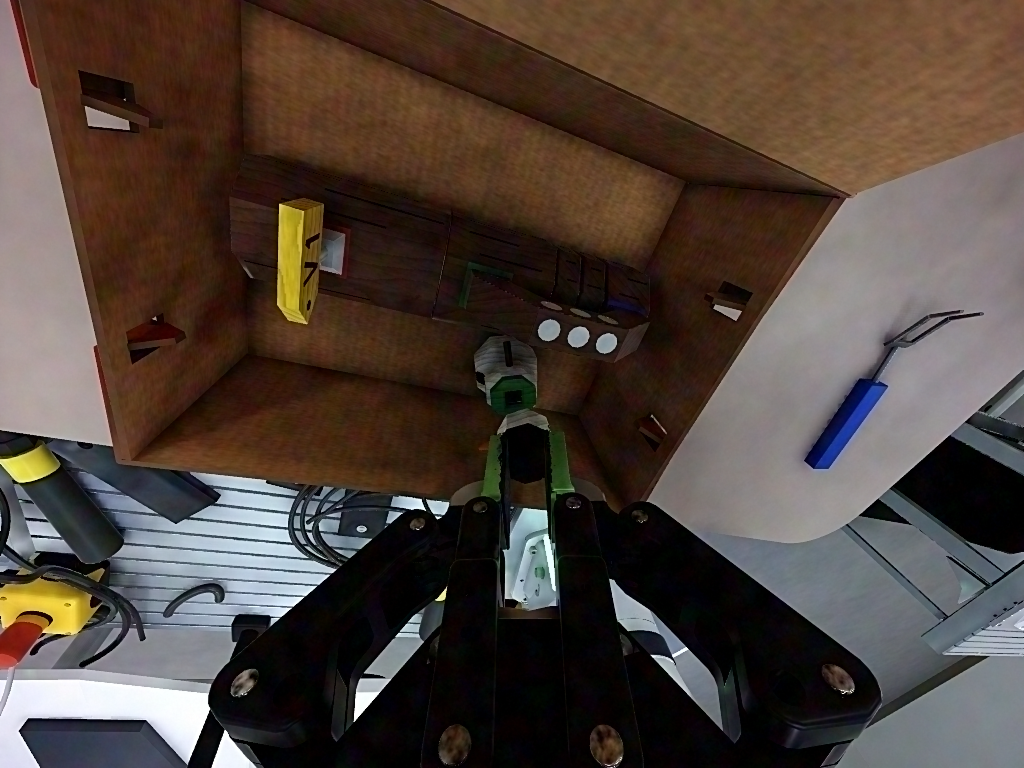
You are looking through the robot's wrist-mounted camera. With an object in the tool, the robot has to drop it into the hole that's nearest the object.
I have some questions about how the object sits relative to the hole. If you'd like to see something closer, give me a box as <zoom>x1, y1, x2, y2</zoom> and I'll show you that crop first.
<zoom>480, 370, 580, 470</zoom>
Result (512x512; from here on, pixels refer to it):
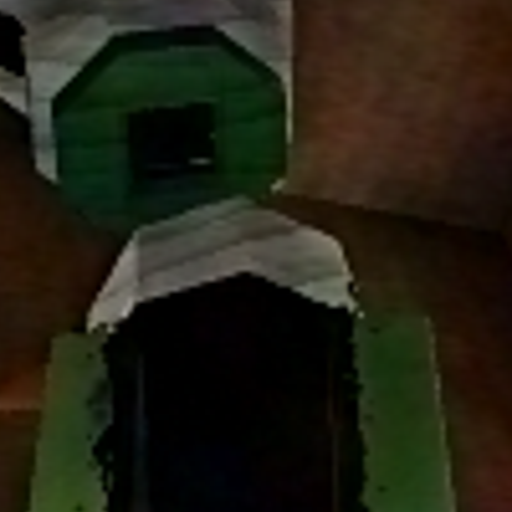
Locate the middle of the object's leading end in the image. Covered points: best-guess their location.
(222,224)
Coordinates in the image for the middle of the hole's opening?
(173,148)
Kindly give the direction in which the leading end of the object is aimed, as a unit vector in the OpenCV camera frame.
[-0.01, -0.44, 0.90]
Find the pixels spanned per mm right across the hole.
9.3
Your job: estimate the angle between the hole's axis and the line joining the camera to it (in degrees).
34°
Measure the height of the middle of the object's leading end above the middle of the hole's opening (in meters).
0.0146 m
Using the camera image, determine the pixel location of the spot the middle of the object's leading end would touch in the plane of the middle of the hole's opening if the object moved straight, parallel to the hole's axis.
(199,147)
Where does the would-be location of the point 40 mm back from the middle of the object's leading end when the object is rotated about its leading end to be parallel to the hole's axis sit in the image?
(302,499)
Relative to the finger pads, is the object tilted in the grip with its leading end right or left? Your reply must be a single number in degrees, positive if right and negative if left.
-2
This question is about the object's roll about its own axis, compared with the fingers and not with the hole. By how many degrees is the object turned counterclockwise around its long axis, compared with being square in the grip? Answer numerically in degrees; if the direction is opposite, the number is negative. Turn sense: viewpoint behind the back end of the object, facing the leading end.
16
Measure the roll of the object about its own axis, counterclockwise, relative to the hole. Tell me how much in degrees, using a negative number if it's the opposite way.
16
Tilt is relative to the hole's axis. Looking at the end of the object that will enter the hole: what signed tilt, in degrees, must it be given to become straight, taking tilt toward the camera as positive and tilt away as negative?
6°
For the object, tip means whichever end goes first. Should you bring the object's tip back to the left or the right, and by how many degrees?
The left, 6°
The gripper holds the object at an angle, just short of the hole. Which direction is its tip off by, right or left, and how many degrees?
Right, 6 degrees
